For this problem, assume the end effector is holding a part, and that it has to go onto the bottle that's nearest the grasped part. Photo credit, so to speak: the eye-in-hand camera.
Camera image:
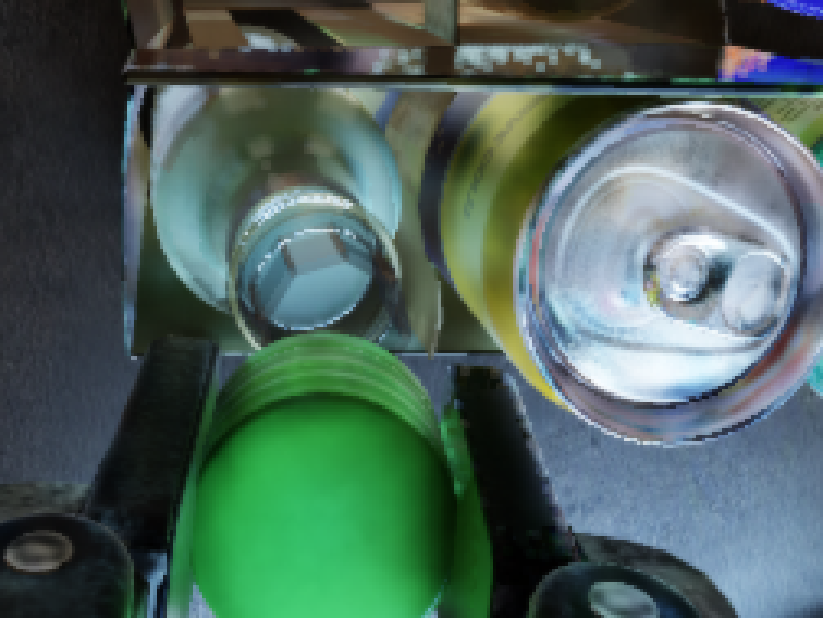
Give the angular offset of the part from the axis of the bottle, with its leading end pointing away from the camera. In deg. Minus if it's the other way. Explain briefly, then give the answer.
Leading end at (322, 450)
10 mm back along its center line: (322, 493)
If it were straight, that would be at (337, 500)
The difference has a component of 11.6 px closer to the camera
At about 9.58 px/mm, that's 11.6 / 9.58 = 1.2 mm
Its back end leans asin(1.2 / 10) = 7° that way, so its leading end points farther from the camera
Answer: 7
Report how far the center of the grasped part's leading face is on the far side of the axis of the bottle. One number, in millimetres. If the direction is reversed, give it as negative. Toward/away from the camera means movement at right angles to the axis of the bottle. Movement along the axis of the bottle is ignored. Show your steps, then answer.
Leading end at (322, 450), bottle at (336, 330)
Gap along the axis ≈ 22.5 mm
Pushed straight on, it lands at (296, 364)
Its miss has a component of 16.1 px farther from the camera
Scale that way ≈ 7.44 px/mm
Offset = 16.1 / 7.44 = 2.2 mm
Answer: 2.2
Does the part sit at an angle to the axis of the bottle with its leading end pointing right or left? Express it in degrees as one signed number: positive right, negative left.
7
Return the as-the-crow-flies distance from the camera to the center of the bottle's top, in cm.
14.4 cm
